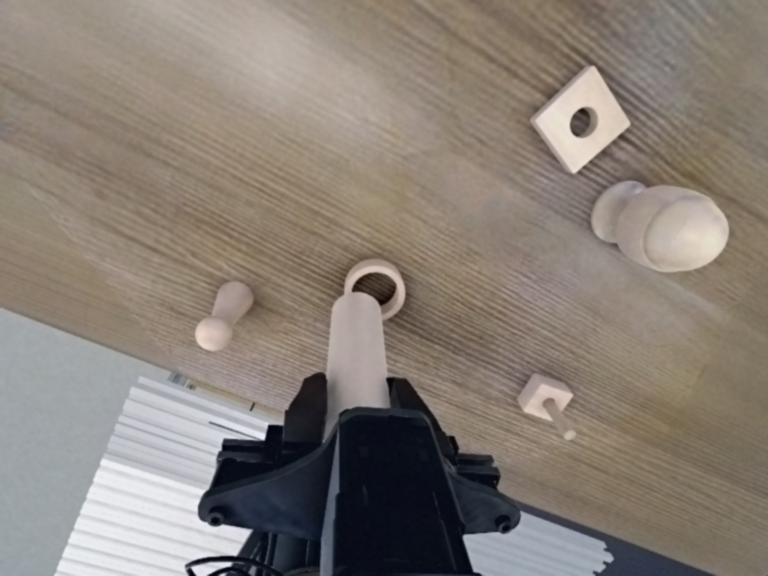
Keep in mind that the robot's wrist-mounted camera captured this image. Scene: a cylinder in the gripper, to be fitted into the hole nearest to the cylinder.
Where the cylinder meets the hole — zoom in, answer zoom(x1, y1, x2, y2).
zoom(250, 230, 460, 440)
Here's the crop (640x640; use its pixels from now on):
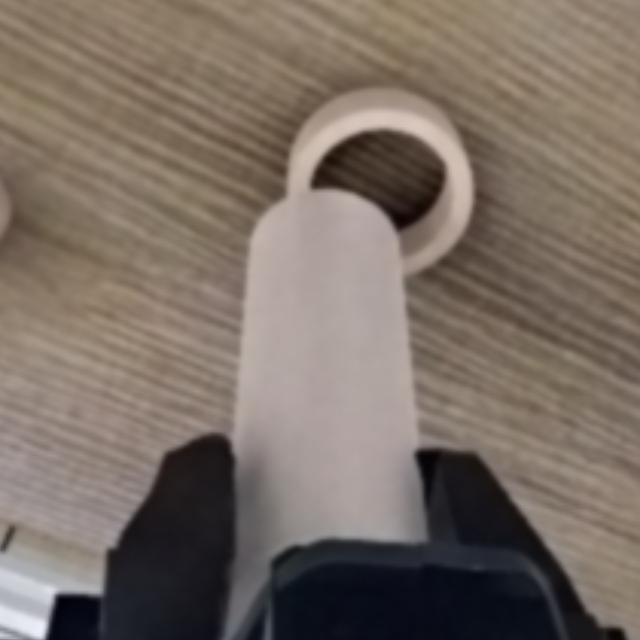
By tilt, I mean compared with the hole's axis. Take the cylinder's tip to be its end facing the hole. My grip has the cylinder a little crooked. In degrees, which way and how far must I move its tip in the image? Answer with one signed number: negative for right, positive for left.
2°
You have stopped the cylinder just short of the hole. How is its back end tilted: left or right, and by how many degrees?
Left, 2°
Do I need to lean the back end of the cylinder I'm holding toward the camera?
Yes.
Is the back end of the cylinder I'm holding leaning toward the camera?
No.
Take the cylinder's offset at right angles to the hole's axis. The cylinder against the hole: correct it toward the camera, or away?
away
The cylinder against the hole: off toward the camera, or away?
toward the camera
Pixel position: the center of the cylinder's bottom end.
[324, 252]
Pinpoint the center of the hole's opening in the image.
[381, 197]
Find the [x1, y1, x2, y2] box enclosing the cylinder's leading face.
[249, 188, 399, 312]
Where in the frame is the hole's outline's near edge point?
[375, 129]
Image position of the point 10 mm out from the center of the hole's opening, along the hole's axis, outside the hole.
[384, 216]
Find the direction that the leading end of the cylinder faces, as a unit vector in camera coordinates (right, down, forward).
[-0.06, -0.51, 0.86]
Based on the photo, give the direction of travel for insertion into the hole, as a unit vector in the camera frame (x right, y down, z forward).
[-0.08, -0.39, 0.92]
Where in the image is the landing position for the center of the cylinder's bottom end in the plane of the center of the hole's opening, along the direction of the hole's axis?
[322, 191]
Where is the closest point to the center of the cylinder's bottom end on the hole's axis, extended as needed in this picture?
[390, 259]
